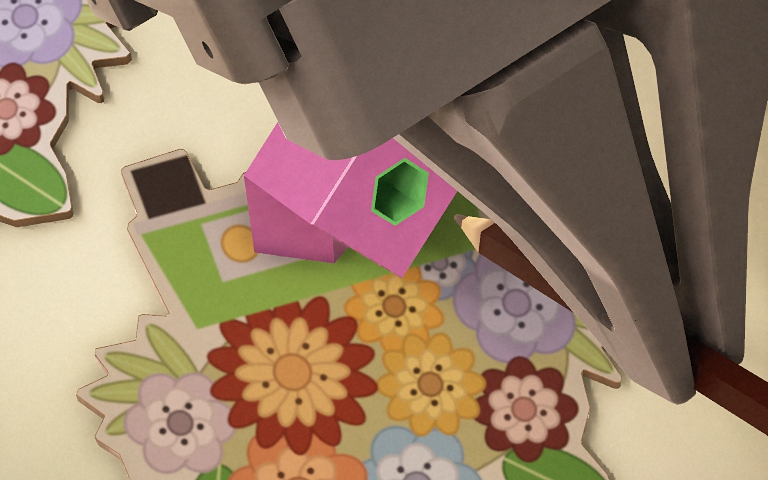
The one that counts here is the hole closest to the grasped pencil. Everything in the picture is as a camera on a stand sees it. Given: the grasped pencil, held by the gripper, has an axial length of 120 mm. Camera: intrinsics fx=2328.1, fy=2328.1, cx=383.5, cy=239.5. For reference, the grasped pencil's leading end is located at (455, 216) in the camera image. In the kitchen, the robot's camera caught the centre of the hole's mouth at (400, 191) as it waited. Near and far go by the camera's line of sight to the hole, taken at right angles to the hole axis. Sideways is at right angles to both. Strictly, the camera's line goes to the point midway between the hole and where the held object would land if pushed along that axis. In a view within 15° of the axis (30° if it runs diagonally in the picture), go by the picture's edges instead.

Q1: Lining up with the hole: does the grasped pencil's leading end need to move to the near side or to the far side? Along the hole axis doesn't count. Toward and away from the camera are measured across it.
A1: far side
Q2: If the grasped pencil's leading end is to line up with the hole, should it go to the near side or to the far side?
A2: far side
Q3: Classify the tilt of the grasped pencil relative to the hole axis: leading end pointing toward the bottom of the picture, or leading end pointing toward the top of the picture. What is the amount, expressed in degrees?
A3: down, 1 deg
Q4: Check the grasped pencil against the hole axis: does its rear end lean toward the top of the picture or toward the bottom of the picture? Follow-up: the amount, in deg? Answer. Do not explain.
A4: up, 1 deg
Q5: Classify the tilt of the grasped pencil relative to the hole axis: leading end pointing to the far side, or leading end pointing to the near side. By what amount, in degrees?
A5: far side, 1 deg
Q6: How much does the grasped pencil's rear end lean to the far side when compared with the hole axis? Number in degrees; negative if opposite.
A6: -1
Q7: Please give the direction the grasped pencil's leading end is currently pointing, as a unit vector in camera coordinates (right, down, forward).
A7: [-0.46, -0.31, 0.83]
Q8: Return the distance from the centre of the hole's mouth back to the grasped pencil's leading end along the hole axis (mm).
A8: 25 mm
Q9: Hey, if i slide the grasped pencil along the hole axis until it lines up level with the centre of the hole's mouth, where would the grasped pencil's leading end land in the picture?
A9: (388, 173)
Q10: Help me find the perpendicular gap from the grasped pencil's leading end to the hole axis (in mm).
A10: 5 mm
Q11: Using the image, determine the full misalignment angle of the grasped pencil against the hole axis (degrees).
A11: 2 deg
